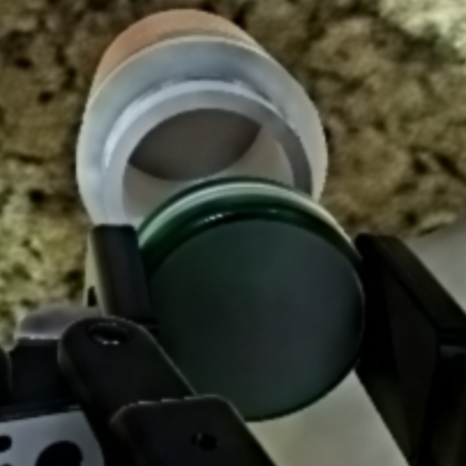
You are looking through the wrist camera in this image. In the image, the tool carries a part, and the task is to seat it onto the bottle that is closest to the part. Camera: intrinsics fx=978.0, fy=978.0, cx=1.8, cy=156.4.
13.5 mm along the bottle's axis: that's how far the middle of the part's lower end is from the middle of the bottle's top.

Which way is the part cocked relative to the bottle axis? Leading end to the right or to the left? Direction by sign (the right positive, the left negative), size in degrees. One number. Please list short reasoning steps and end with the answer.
Leading end at (234, 282)
10 mm back along its center line: (245, 310)
If it were straight, that would be at (240, 304)
The difference has a component of 3.2 px to the right
At about 6.27 px/mm, that's 3.2 / 6.27 = 0.5 mm
Its tail end leans asin(0.5 / 10) = 3° that way, so its leading end points to the left
So: -3
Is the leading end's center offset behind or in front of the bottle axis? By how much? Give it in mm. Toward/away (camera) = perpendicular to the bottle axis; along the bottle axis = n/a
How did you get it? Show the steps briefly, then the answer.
Leading end at (234, 282), bottle at (206, 191)
Gap along the axis ≈ 13.5 mm
Pushed straight on, it lands at (227, 257)
Its miss has a component of 68.8 px away from the viewer
Scale that way ≈ 5.21 px/mm
Offset = 68.8 / 5.21 = 13.2 mm
So: behind, 13.2 mm
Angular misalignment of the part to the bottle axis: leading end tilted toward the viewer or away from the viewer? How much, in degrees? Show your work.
Leading end at (234, 282)
10 mm back along its center line: (245, 310)
If it were straight, that would be at (240, 304)
The difference has a component of 7.4 px away from the viewer
At about 5.82 px/mm, that's 7.4 / 5.82 = 1.3 mm
Its tail end leans asin(1.3 / 10) = 7° that way, so its leading end points toward the viewer
So: toward, 7 deg
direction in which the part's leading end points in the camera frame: [0.04, -0.33, 0.94]
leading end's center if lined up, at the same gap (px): (212, 212)
